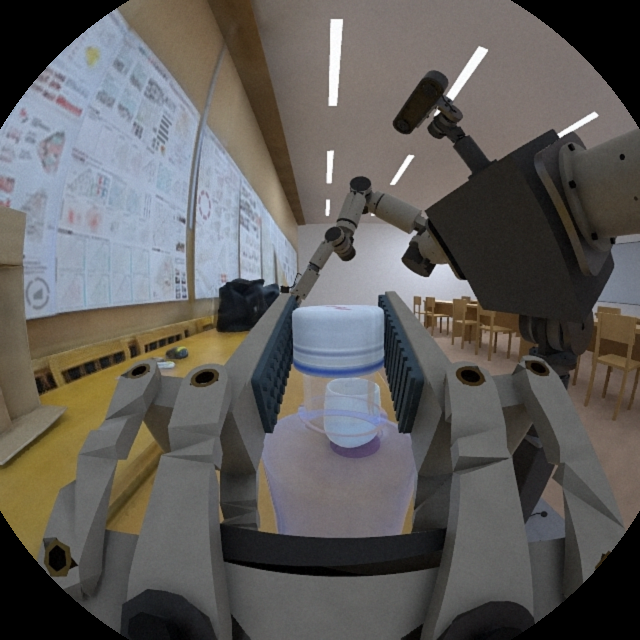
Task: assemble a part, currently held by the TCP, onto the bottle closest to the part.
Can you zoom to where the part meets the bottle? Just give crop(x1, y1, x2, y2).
crop(260, 290, 410, 440)
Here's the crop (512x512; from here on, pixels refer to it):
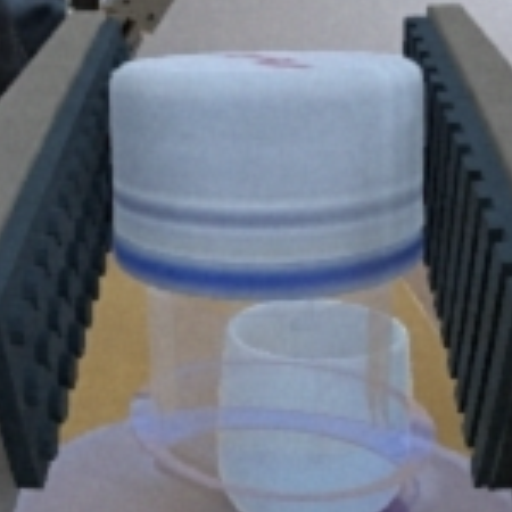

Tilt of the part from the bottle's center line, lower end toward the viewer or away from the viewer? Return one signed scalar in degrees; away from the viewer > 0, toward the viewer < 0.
0.5
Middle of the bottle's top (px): (268, 276)
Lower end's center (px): (269, 250)
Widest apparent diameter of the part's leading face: 310 px
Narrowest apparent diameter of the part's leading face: 90 px
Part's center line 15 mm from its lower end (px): (267, 114)
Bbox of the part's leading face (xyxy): [114, 213, 424, 303]
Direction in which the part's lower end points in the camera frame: [0.03, 0.99, 0.12]
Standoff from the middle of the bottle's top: 3 mm
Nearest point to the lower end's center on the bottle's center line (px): (268, 246)
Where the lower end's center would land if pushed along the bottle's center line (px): (269, 280)
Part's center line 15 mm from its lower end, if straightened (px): (266, 114)
